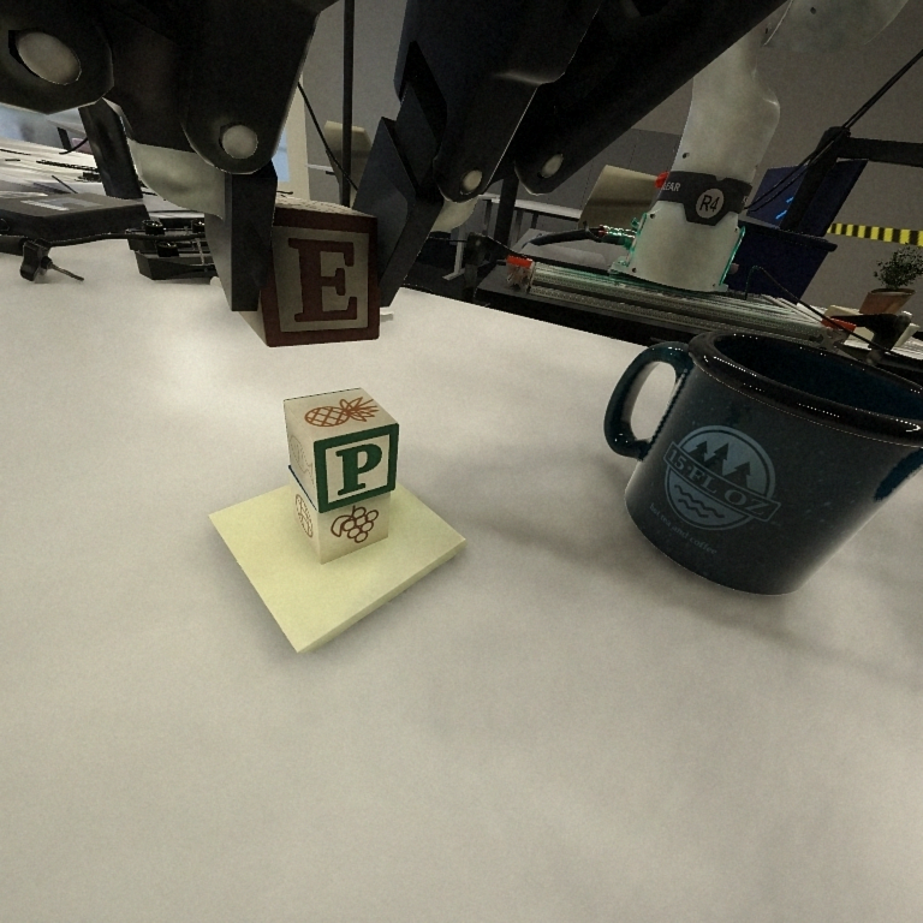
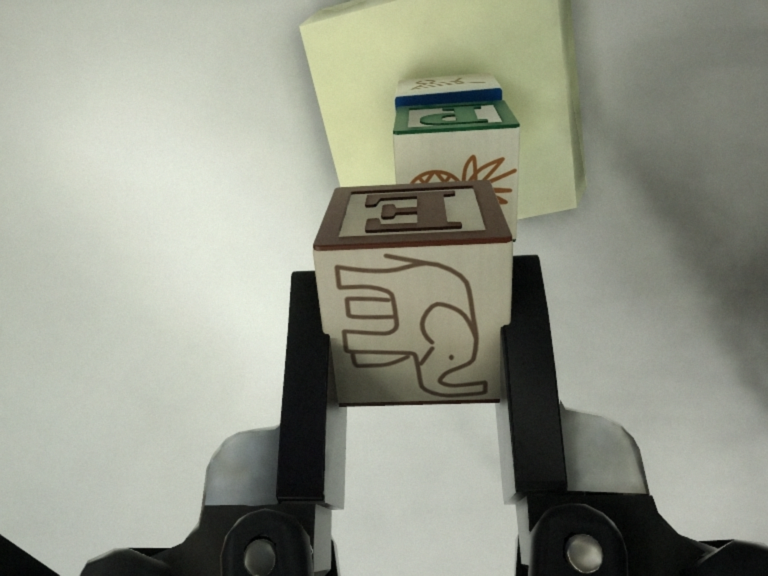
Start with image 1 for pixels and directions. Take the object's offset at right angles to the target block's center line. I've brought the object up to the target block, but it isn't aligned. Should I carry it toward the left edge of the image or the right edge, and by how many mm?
The right edge, 8.4 mm
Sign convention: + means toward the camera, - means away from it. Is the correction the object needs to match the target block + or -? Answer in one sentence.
The correction is -.
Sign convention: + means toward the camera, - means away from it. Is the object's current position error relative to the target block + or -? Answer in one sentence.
The error is +.
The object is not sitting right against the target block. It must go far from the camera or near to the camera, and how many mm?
Far from the camera, by 6.1 mm.
